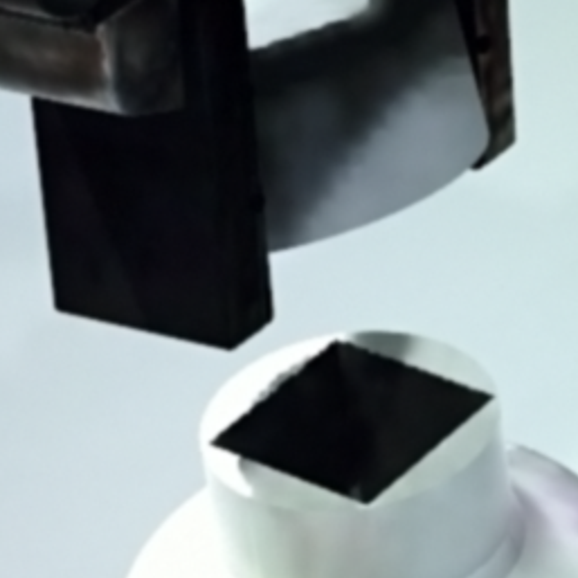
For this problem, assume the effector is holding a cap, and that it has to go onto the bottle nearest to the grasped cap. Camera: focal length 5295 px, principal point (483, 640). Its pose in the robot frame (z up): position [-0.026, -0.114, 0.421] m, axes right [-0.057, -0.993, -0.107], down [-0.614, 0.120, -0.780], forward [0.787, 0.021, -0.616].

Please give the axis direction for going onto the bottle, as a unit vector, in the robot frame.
[0.00, 0.00, -1.00]
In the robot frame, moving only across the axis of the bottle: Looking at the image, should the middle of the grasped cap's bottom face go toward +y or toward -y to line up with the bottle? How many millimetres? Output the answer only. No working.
-y, 2 mm
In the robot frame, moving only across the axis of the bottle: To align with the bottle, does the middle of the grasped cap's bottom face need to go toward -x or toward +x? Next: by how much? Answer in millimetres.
0 mm
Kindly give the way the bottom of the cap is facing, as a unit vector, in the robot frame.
[-0.25, -0.13, -0.96]
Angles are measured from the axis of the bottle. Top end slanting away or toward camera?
away
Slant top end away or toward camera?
toward
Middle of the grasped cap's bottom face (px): (296, 182)
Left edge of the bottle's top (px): (198, 442)
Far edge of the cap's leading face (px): (293, 123)
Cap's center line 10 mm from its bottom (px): (269, 88)
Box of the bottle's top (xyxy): [200, 331, 498, 509]
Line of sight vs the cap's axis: 73°
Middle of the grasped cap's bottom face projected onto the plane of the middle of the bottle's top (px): (332, 420)
